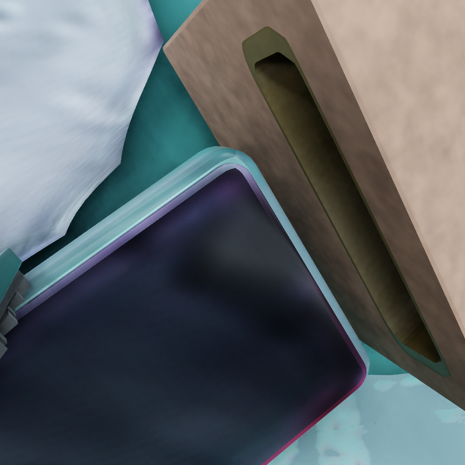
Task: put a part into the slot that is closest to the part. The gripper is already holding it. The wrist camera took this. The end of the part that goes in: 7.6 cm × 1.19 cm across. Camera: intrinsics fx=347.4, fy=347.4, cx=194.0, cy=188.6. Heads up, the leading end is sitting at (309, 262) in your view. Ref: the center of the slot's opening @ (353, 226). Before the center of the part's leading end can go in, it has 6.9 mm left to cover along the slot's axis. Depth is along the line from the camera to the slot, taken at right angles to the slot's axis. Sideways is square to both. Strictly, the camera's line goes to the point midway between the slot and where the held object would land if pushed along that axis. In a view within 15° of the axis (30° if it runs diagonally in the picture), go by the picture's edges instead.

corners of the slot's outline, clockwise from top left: (248, 65), (287, 47), (446, 370), (394, 339)
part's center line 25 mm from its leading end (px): (228, 324)
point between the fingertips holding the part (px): (98, 431)
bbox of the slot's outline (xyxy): [248, 47, 446, 370]
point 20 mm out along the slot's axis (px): (282, 288)
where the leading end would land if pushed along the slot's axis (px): (329, 245)
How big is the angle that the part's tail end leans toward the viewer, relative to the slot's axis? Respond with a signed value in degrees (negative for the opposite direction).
-5
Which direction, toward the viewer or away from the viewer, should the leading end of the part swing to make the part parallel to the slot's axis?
away
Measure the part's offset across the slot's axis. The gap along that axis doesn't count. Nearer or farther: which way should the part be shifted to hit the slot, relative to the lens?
Nearer
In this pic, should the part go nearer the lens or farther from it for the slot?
Nearer
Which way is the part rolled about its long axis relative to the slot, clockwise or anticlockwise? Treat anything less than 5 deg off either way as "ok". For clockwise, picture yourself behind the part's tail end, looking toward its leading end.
ok
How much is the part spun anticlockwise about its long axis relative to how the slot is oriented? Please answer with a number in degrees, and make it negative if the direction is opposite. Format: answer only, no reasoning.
-1
